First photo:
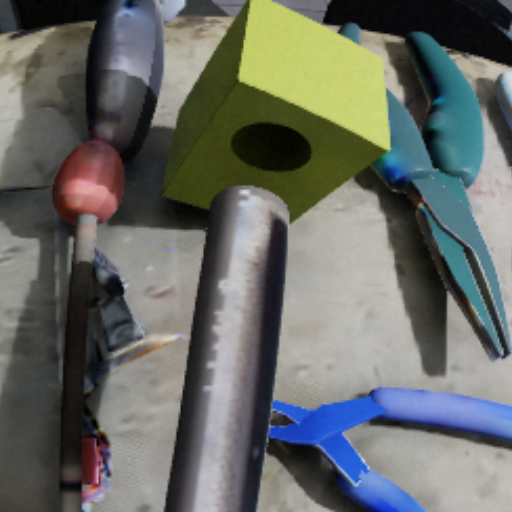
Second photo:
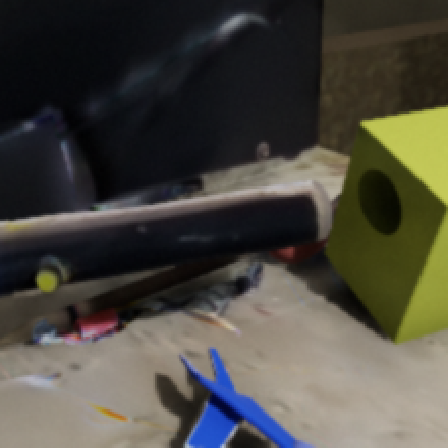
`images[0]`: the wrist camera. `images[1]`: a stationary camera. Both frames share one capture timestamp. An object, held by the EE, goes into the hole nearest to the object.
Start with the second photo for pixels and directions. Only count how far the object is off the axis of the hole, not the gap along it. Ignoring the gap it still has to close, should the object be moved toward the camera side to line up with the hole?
Yes
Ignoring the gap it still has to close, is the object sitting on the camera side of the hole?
No
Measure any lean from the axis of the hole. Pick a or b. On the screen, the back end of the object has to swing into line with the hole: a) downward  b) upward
a
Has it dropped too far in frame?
No
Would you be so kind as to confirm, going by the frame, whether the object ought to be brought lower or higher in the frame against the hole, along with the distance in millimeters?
Lower, 1.5 mm
